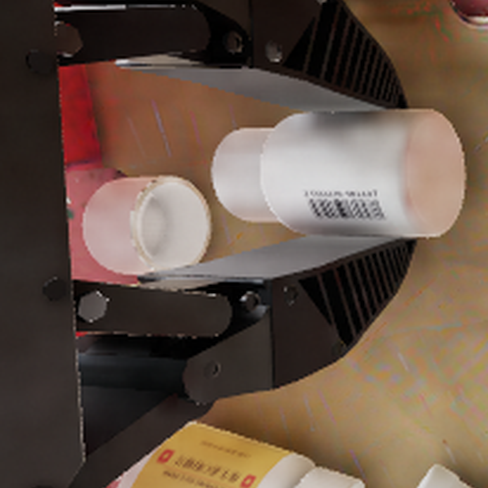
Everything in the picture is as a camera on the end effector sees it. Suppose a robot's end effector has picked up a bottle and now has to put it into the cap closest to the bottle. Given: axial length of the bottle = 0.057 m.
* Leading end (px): (252, 175)
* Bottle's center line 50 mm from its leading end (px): (412, 173)
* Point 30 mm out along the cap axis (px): (268, 225)

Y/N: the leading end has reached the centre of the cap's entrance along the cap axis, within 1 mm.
No
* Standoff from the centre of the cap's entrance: 34.4 mm
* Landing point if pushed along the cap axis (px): (137, 176)
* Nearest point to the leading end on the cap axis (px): (282, 224)

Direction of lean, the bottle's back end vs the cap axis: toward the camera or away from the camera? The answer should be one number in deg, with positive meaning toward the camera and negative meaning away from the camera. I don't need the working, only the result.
+8

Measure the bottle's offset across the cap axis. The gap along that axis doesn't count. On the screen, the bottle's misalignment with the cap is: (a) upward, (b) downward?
(a) upward

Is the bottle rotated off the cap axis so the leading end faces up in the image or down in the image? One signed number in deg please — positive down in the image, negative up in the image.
-1

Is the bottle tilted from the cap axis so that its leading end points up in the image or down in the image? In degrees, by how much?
Up, 1°

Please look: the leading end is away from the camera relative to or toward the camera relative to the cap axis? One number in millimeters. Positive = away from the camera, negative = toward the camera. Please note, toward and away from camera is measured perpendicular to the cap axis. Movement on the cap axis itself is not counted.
-12.1
